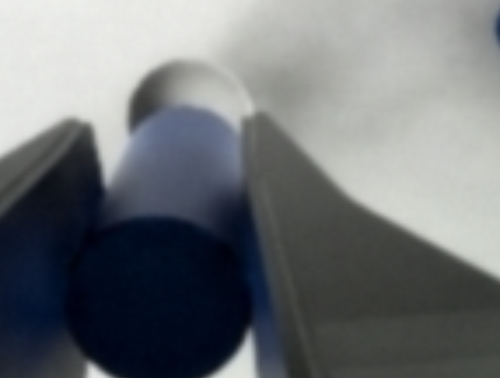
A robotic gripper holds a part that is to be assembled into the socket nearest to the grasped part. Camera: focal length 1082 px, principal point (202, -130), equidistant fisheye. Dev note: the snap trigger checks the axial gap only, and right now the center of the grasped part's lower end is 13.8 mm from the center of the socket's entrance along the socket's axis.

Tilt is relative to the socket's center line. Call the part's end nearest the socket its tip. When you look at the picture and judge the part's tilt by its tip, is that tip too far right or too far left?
The tip is too far right.
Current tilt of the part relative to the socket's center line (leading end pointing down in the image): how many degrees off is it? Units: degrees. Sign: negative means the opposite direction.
1
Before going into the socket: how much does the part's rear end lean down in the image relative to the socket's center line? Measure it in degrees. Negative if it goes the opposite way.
-1
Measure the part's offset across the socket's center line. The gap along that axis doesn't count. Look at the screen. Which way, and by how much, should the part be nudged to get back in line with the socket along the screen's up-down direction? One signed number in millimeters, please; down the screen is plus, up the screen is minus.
-3.0 mm
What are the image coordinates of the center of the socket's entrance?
(190, 119)
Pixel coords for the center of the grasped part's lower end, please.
(186, 166)
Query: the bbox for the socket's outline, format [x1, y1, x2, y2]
[128, 59, 251, 178]
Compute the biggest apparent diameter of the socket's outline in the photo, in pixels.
124 px
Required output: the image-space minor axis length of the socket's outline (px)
119 px
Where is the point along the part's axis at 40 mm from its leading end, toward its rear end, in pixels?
(164, 271)
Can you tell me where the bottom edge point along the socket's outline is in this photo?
(190, 179)
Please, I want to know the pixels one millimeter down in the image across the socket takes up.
7.0
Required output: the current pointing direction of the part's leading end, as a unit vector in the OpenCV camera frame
[0.03, 0.03, 1.00]
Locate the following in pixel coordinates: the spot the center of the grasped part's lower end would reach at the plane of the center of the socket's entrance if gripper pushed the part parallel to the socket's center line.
(185, 140)
